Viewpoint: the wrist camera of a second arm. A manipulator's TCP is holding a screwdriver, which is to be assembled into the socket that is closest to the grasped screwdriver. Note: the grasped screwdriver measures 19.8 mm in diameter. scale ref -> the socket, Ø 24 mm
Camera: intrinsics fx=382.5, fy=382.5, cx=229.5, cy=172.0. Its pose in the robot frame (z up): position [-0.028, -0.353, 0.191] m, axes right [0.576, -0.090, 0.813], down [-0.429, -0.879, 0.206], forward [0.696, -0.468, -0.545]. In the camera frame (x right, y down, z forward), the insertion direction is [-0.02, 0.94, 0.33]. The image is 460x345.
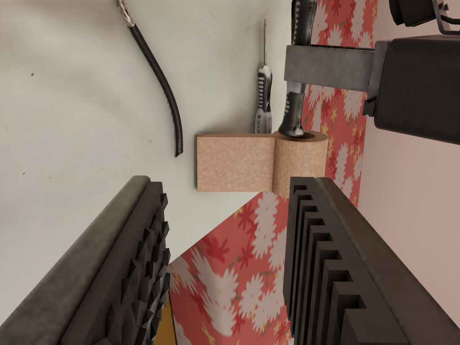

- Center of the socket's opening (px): [299, 135]
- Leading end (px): [290, 133]
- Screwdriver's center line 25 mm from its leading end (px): [294, 101]
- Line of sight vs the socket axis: 77 degrees
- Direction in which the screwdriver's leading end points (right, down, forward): [-0.06, 0.92, 0.38]
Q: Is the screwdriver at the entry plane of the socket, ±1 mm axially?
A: No
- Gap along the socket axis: 3.6 mm
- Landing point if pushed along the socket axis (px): [290, 138]
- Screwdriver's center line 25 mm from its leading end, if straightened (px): [293, 100]
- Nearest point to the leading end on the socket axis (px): [300, 130]
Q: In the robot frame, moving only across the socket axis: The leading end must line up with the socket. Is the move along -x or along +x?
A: +x
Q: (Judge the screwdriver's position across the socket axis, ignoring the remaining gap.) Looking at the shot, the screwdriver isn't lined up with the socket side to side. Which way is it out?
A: Left
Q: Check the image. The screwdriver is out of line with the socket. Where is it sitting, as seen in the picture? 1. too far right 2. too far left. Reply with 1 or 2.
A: 2
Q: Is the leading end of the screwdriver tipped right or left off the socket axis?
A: Left
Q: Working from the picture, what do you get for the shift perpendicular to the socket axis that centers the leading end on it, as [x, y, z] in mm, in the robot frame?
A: [15.0, -2.9, 0.7]
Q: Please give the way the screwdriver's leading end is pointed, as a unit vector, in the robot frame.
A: [-0.17, -0.98, -0.06]
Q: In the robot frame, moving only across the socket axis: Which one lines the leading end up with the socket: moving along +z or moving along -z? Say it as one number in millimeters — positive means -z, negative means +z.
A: -0.7
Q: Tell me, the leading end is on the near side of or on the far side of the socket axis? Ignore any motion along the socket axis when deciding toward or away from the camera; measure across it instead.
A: Near side
